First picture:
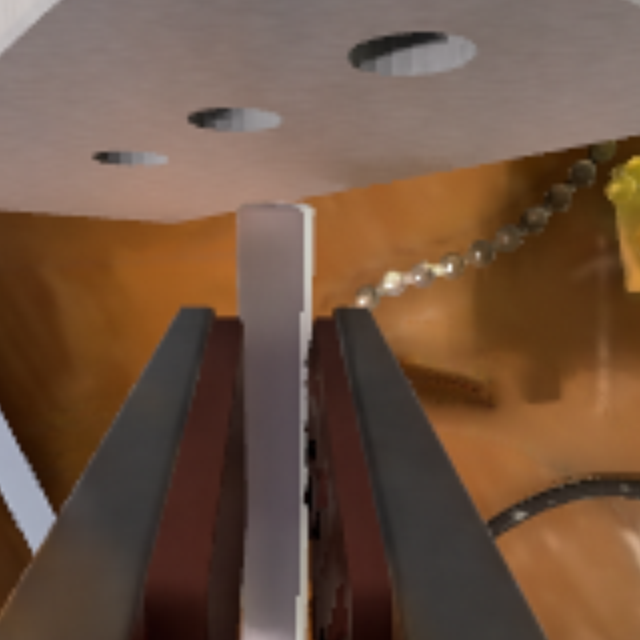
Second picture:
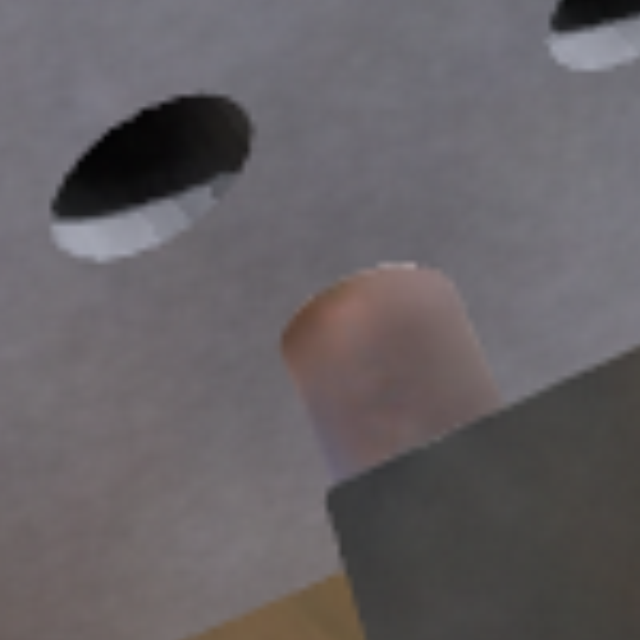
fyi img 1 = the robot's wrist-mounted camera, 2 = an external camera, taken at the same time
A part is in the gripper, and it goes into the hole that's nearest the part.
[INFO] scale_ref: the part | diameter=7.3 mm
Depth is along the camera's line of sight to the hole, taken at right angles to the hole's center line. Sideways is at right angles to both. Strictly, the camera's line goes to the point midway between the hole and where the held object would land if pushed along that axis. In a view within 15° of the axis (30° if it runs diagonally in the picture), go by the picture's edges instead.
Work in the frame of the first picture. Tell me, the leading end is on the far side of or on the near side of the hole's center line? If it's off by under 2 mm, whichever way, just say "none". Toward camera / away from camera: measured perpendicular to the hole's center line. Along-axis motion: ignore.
Near side
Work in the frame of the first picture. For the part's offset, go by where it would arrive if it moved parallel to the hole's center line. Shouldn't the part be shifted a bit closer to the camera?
No
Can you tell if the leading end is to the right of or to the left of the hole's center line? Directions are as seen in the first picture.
Right
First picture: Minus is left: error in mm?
3.8 mm
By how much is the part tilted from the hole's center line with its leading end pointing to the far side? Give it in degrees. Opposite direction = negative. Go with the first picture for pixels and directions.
-12.0
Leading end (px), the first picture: (274, 204)
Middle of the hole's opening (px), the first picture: (234, 120)
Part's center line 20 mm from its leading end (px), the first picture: (274, 405)
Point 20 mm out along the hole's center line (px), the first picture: (235, 328)
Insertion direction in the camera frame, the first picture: [0.00, -0.99, -0.12]
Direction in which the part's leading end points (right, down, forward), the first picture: [0.00, -0.95, -0.32]
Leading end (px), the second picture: (362, 309)
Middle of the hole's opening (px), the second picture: (152, 178)
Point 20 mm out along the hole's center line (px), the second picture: (419, 572)
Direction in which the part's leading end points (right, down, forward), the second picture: [-0.27, -0.75, 0.60]
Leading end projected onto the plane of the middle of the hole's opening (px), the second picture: (255, 158)
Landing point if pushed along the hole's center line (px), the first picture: (274, 112)
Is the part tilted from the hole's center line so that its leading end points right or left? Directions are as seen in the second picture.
Right
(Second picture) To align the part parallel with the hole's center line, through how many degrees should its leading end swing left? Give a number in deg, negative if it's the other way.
11.8
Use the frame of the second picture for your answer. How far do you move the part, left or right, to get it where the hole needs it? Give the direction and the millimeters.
3.9 mm left
